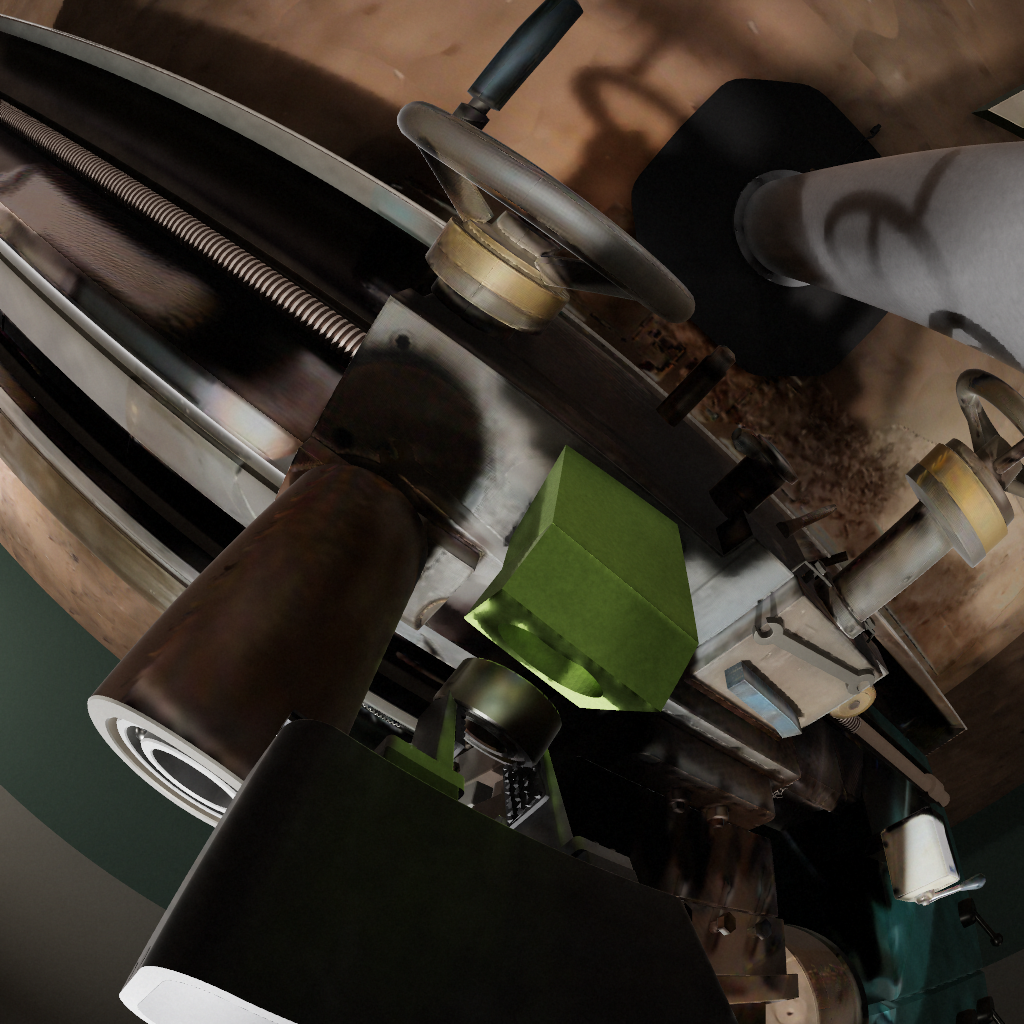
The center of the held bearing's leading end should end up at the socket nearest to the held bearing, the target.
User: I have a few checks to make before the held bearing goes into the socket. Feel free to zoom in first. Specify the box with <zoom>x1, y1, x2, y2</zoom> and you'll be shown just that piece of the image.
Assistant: <zoom>400, 560, 670, 830</zoom>
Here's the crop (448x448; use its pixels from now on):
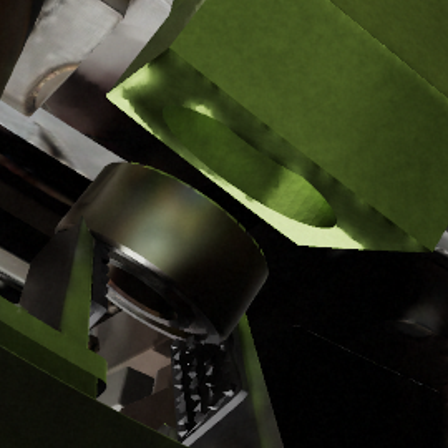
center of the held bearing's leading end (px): [184, 224]
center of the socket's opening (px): [247, 169]
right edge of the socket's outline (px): [333, 227]
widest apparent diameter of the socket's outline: 208 px
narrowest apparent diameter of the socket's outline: 49 px
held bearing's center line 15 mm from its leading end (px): [151, 270]
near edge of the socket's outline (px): [264, 148]
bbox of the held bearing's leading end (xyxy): [103, 159, 270, 283]
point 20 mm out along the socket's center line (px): [204, 230]
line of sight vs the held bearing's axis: 70 degrees
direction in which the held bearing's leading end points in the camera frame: [0.54, -0.60, 0.59]
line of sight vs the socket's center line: 77 degrees
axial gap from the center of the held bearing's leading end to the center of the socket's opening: 22 mm
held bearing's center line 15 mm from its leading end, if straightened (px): [149, 271]
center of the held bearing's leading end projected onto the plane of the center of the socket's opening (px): [233, 156]
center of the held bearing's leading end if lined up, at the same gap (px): [199, 237]
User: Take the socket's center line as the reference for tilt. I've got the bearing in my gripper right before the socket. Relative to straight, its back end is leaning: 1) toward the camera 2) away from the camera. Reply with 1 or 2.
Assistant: 1
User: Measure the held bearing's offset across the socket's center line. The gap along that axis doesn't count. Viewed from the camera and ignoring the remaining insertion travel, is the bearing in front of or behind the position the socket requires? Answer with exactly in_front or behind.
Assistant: in_front
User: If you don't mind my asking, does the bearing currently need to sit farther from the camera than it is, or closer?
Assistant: farther
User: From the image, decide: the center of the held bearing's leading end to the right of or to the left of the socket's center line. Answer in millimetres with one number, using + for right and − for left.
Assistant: -5
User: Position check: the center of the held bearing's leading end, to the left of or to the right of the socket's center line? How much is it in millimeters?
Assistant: 5 mm left
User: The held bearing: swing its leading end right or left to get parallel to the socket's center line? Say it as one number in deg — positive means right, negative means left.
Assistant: 1
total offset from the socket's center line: 6 mm
